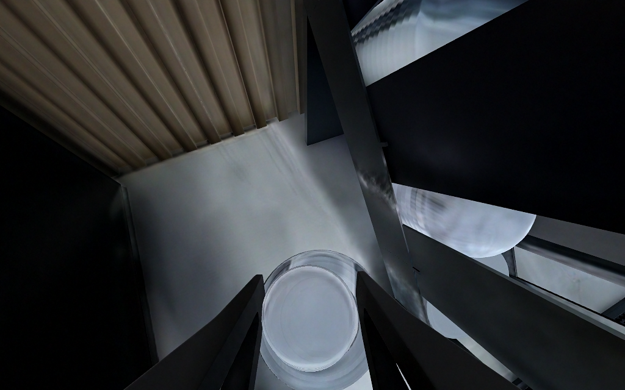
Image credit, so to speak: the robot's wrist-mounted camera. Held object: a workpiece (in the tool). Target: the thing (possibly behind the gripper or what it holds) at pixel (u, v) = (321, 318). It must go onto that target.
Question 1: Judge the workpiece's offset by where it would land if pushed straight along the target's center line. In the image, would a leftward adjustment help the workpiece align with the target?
No
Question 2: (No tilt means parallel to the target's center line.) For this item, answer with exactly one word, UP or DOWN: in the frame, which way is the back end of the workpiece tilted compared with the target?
UP
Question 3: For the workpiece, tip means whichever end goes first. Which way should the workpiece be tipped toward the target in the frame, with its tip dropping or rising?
rising
